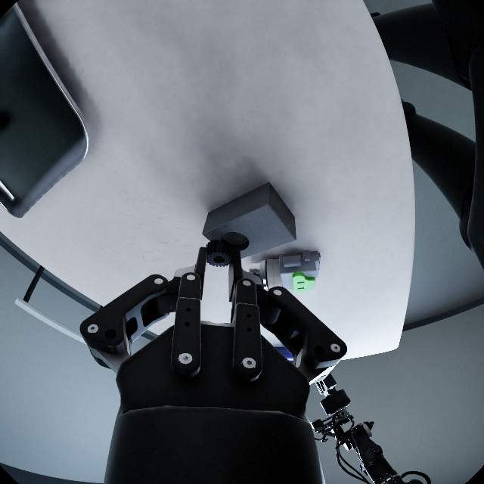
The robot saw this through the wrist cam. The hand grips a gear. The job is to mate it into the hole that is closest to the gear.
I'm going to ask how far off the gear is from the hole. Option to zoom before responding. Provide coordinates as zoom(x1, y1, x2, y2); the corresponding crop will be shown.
zoom(160, 190, 260, 290)
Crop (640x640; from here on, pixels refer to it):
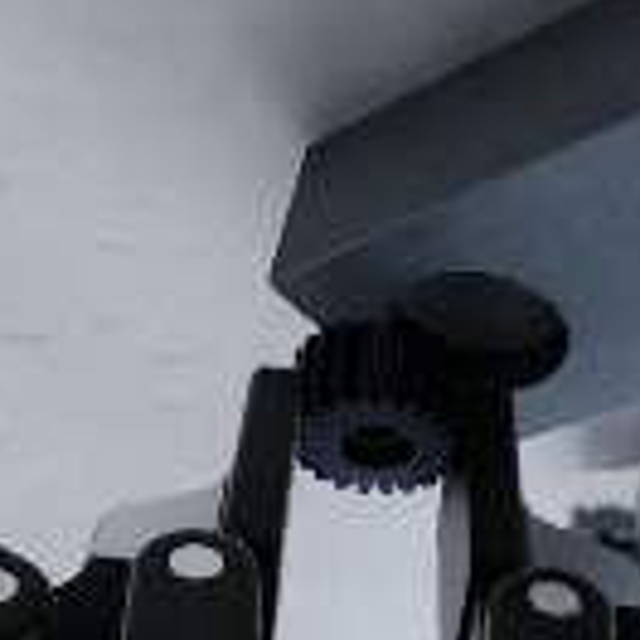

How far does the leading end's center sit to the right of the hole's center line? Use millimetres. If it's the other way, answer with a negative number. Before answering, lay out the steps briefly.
Leading end at (381, 369), hole at (475, 335)
Gap along the axis ≈ 4.9 mm
Pushed straight in, it lands at (387, 338)
Its miss has a component of 86.1 px to the left
Scale that way ≈ 8.06 px/mm
Offset = 86.1 / 8.06 = 10.7 mm
Final answer: -10.7

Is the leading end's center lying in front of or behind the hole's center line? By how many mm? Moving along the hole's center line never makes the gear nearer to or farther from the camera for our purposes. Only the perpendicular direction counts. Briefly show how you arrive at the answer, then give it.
Leading end at (381, 369), hole at (475, 335)
Gap along the axis ≈ 4.9 mm
Pushed straight in, it lands at (387, 338)
Its miss has a component of 19.2 px away from the viewer
Scale that way ≈ 5.06 px/mm
Offset = 19.2 / 5.06 = 3.8 mm
Final answer: 3.8 mm behind
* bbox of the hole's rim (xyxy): [382, 271, 569, 393]
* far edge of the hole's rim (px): (463, 391)
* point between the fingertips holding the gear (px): (374, 439)
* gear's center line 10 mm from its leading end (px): (375, 435)
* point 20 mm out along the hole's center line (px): (454, 468)
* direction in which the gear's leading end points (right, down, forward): [0.01, -0.78, 0.63]
